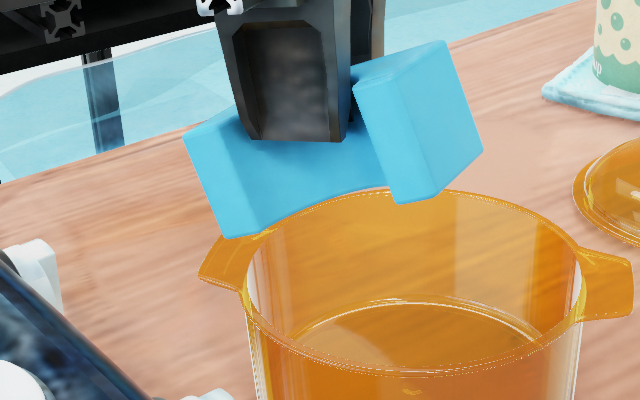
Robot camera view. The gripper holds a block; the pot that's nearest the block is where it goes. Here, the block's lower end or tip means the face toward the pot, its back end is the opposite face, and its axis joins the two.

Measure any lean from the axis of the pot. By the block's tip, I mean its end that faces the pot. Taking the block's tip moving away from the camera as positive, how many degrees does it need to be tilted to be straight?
13°
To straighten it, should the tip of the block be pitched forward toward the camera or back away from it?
The tip should be pitched back away from the camera.
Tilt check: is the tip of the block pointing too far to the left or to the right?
right
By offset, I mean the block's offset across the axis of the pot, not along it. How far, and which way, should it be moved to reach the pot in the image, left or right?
14.7 mm right
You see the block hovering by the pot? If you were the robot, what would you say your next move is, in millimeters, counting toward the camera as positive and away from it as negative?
+4.5 mm
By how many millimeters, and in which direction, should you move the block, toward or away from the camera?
4.5 mm toward the camera
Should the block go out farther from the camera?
No
